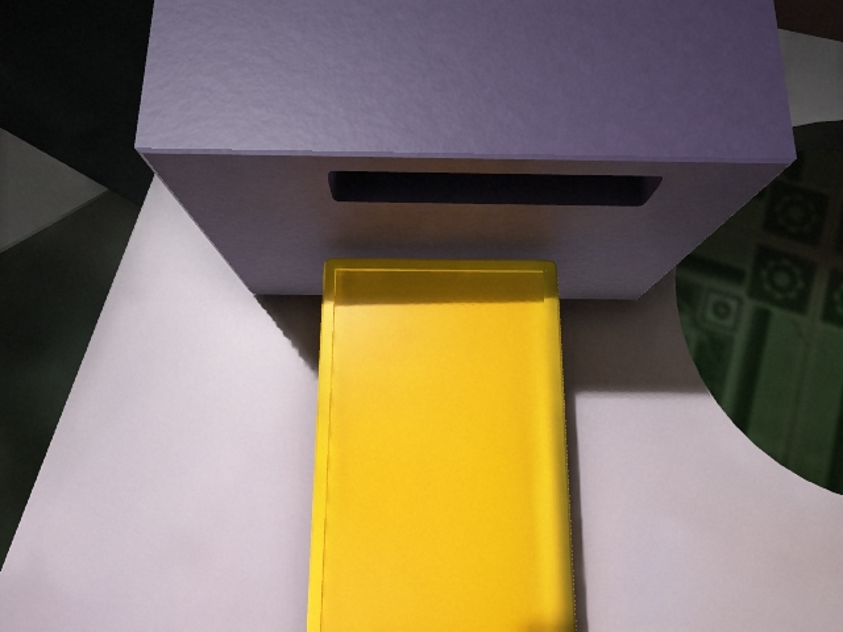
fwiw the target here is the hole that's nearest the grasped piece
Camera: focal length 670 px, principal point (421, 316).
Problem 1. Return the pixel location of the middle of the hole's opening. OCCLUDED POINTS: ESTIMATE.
(492, 189)

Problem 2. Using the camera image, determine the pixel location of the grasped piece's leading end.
(439, 259)

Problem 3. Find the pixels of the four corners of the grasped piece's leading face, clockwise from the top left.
(322, 256), (557, 254), (553, 263), (327, 264)

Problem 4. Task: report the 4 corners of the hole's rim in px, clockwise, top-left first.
(325, 170), (667, 176), (642, 206), (333, 201)

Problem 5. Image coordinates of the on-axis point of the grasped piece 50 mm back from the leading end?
(438, 579)

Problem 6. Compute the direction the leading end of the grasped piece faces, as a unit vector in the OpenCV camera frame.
[0.01, -0.97, 0.25]

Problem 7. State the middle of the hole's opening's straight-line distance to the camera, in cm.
9.3 cm

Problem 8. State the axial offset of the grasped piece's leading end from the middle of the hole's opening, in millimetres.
2 mm

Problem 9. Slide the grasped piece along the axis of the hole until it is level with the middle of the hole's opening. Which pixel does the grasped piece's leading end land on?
(439, 248)

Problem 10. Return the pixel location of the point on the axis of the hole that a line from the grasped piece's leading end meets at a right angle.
(492, 203)

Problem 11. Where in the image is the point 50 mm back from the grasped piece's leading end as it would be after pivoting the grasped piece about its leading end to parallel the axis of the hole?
(437, 579)

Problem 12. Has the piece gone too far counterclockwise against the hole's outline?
Yes

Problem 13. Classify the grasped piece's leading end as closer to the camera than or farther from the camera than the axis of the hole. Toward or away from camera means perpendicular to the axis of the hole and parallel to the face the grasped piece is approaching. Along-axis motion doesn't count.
Farther

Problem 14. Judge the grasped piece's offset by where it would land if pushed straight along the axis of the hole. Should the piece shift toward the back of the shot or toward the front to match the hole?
Toward the front

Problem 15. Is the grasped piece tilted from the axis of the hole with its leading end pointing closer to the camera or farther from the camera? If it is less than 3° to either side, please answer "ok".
ok
